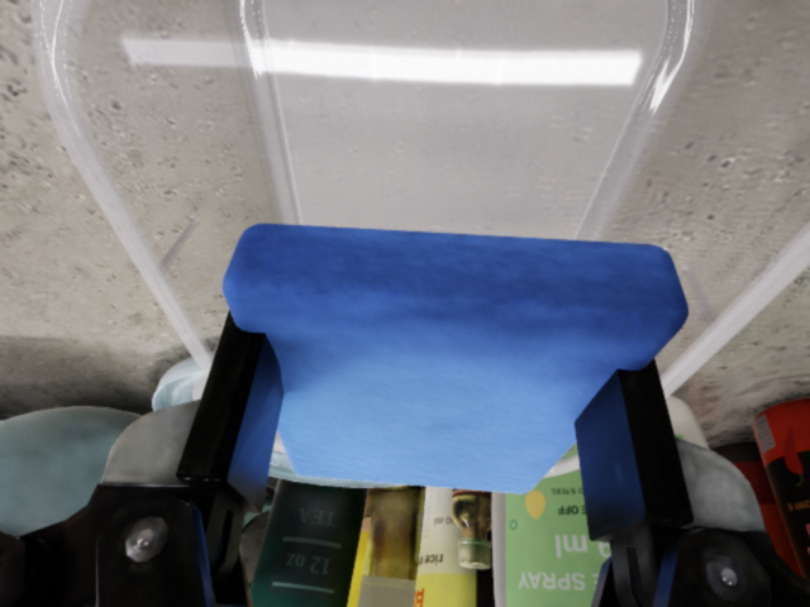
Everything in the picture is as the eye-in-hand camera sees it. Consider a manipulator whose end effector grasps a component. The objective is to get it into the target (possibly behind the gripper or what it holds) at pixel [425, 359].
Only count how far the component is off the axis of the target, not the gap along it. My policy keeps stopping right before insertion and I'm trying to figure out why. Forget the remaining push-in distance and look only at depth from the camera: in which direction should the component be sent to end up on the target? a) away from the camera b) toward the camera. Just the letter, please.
a
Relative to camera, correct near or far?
Far
